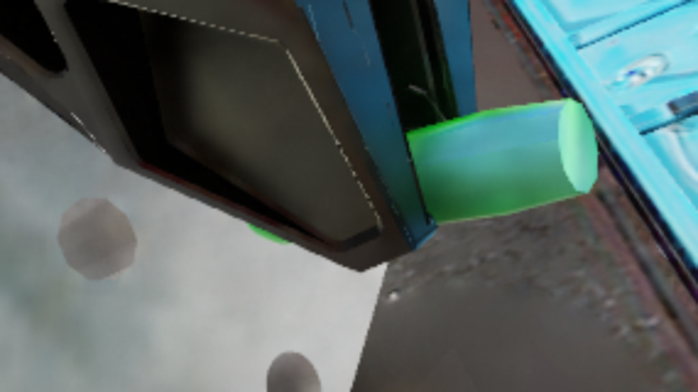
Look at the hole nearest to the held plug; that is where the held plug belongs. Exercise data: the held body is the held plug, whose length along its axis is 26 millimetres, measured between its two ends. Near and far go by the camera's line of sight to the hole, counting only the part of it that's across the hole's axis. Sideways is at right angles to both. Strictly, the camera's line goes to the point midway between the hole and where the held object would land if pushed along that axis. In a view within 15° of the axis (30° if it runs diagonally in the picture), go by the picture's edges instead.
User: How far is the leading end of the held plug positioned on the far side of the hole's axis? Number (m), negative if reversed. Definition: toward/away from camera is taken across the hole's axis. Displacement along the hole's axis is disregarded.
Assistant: 0.0009
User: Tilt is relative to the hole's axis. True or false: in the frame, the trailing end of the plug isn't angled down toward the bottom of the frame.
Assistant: False
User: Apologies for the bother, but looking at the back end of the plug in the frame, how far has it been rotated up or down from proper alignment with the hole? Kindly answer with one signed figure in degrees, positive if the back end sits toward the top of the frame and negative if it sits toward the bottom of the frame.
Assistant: -10°
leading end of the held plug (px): (264, 211)
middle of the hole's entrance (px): (98, 239)
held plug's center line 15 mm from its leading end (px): (415, 181)
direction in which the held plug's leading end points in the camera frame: [-0.69, 0.08, 0.72]
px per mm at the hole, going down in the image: 9.4
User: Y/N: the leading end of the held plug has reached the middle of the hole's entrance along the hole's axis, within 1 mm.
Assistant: no
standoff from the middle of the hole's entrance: 0.0230 m
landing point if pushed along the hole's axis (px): (126, 275)
